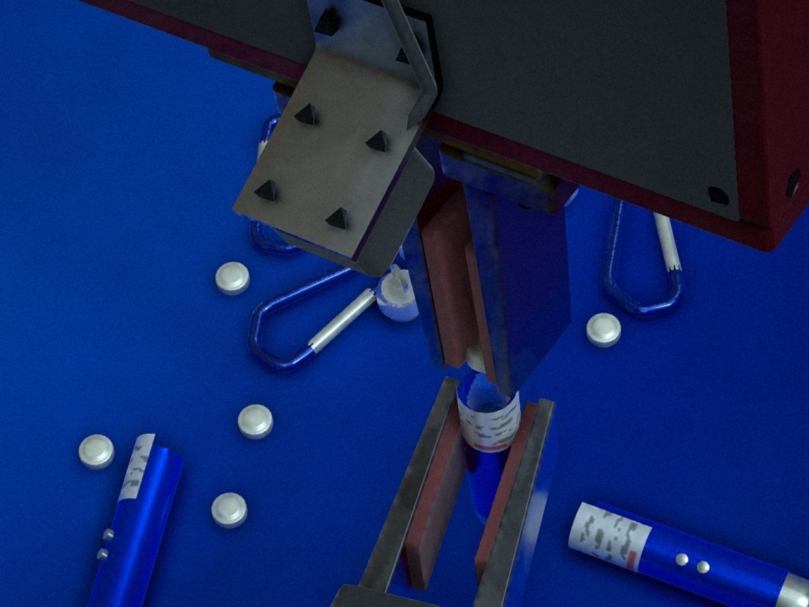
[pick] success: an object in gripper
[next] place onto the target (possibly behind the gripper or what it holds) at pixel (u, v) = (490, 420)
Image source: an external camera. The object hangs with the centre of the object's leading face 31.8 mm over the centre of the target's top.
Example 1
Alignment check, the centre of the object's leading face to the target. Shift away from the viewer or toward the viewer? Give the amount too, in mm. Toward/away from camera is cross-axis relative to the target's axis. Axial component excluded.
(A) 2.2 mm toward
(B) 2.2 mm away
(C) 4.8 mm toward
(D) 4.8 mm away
B
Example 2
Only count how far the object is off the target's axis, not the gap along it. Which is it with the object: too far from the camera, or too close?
Too close to the camera, 2.2 mm.
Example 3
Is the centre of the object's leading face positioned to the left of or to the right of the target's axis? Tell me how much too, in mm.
0.4 mm right
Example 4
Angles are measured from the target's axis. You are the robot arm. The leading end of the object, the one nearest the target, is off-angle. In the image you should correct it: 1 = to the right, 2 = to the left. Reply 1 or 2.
1
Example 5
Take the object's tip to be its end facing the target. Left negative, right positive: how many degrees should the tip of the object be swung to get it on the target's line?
6°
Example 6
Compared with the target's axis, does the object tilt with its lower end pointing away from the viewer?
No
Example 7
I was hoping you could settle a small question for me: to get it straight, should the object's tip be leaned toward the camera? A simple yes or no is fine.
No
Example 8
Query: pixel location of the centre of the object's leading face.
[486, 361]
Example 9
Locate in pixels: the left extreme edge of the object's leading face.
[465, 361]
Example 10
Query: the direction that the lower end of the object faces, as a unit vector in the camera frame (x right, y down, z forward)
[-0.02, 0.81, 0.58]
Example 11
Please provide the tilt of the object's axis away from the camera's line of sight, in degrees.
53
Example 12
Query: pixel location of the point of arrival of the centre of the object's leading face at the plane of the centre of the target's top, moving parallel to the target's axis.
[492, 429]
